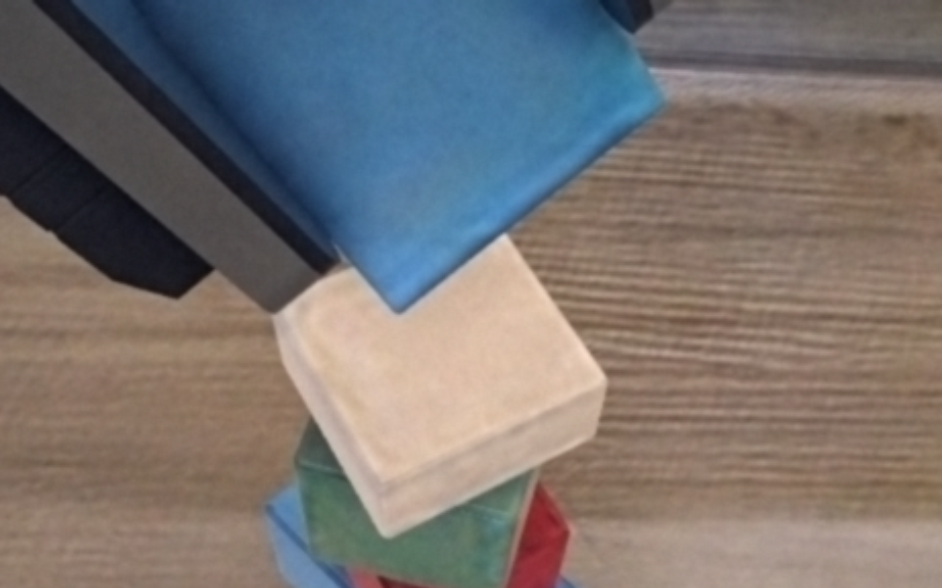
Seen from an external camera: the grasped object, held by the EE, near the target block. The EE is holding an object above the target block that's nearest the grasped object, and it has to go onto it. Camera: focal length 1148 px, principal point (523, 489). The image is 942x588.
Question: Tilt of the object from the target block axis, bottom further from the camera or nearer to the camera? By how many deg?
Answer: Further, 18°
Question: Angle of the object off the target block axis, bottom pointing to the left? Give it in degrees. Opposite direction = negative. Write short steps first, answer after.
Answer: Bottom at (444, 102)
10 mm back along its center line: (403, 42)
If it were straight, that would be at (446, 9)
The difference has a component of 41.6 px to the left
At about 12.3 px/mm, that's 41.6 / 12.3 = 3.4 mm
Its upper end leans asin(3.4 / 10) = 20° that way, so its bottom points to the right
So: -20
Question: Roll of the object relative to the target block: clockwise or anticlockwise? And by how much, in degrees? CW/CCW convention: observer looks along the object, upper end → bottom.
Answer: Anticlockwise, 2°
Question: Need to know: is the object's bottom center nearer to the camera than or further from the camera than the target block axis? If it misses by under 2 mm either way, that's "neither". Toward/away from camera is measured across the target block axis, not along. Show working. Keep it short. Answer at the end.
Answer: Bottom at (444, 102), target block at (439, 336)
Gap along the axis ≈ 36.2 mm
Pushed straight on, it lands at (439, 335)
Its miss has a component of 1.9 px further from the camera
Scale that way ≈ 7.03 px/mm
Offset = 1.9 / 7.03 = 0.3 mm
So: neither
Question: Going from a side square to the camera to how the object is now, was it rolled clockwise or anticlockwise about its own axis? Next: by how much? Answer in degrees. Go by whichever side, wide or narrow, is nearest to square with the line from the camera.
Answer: Anticlockwise, 3°
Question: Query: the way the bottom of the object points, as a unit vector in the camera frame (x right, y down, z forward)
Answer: [0.26, 0.16, 0.95]
